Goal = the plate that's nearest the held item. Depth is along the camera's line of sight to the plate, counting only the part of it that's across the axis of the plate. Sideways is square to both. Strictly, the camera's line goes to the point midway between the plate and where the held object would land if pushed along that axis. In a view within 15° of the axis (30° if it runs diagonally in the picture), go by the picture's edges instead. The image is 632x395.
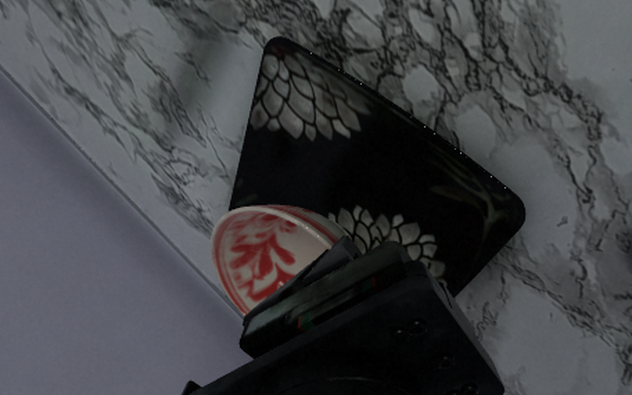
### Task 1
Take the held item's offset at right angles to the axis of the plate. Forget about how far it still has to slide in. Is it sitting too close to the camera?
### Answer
No
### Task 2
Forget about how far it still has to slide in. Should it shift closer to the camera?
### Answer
Yes
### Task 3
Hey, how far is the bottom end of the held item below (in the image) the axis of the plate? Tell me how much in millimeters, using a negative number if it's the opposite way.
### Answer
2
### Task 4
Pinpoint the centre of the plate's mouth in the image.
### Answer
x=340, y=228
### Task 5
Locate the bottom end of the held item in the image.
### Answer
x=327, y=244
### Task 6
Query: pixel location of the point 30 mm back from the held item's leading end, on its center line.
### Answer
x=305, y=266
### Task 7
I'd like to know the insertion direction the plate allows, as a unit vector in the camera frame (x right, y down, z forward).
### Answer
[0.41, -0.46, 0.79]
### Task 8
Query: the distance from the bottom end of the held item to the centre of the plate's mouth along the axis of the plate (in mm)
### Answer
4 mm
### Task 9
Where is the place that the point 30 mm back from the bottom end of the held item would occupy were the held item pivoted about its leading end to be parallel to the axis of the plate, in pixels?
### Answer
x=304, y=265
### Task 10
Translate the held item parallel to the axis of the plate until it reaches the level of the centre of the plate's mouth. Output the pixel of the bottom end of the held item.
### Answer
x=329, y=242
